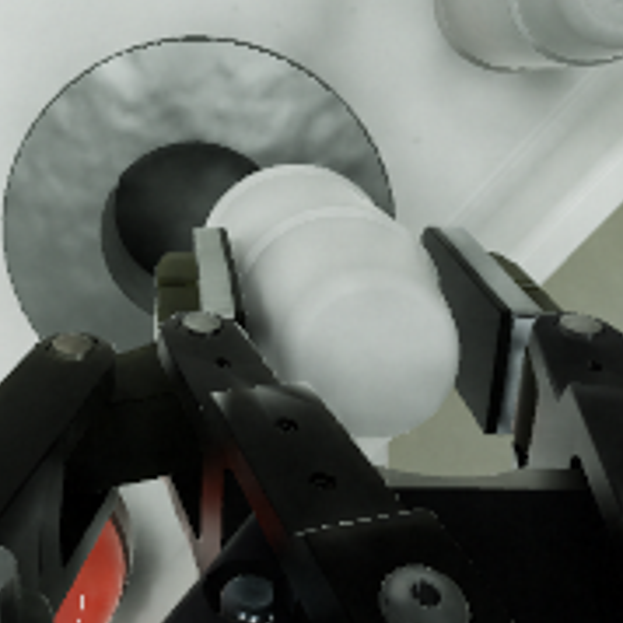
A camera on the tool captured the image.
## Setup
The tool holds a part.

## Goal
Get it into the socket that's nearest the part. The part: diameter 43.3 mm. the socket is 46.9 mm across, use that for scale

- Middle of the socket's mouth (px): (193, 235)
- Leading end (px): (292, 256)
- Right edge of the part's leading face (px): (387, 257)
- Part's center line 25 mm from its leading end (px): (314, 284)
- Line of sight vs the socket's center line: 14 degrees

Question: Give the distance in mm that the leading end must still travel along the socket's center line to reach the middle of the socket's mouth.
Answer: Can't tell exactly when looking along the axis: about 8 to 30 mm. A look from the side would settle it.
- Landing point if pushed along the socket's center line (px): (288, 243)

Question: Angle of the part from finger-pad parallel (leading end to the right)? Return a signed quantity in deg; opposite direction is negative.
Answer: 0

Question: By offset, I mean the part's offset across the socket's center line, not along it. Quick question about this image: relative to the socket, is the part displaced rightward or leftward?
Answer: It's displaced rightward.

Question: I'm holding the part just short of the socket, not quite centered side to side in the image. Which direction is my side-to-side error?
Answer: Rightward.

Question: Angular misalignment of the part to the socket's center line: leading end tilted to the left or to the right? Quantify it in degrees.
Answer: 5 degrees left

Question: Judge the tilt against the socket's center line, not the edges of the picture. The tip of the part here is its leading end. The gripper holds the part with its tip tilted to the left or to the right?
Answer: The tip is tilted to the left.
